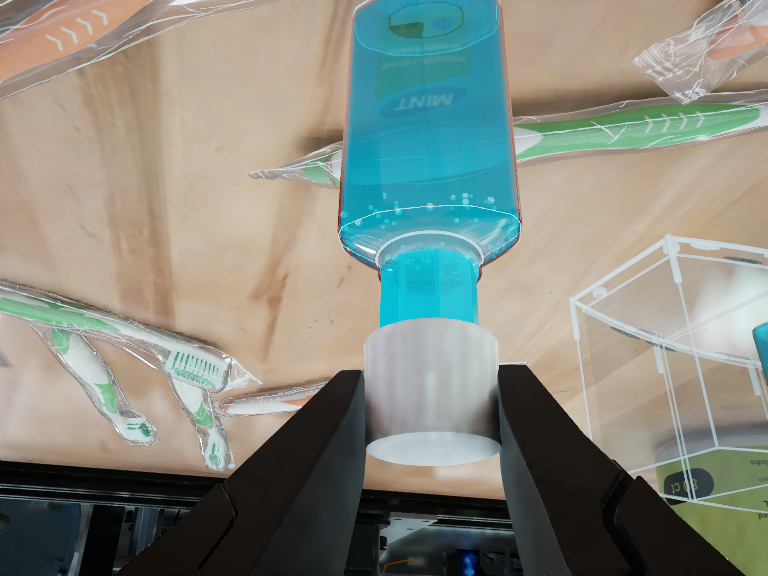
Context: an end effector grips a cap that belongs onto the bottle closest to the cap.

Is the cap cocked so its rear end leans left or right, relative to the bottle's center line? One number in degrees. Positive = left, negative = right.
-1
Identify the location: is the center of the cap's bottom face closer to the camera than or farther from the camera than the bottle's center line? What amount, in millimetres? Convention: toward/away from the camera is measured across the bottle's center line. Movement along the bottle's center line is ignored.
2 mm closer
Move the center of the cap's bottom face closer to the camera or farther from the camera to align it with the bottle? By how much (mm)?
2 mm farther
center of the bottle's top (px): [429, 339]
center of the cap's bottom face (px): [430, 345]
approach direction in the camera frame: [0.02, -0.87, 0.49]
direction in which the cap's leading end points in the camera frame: [0.01, -0.88, 0.47]
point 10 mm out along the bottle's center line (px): [430, 392]
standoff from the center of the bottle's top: 2 mm
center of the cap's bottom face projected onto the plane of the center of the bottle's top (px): [430, 333]
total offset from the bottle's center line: 2 mm
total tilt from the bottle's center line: 1 degree
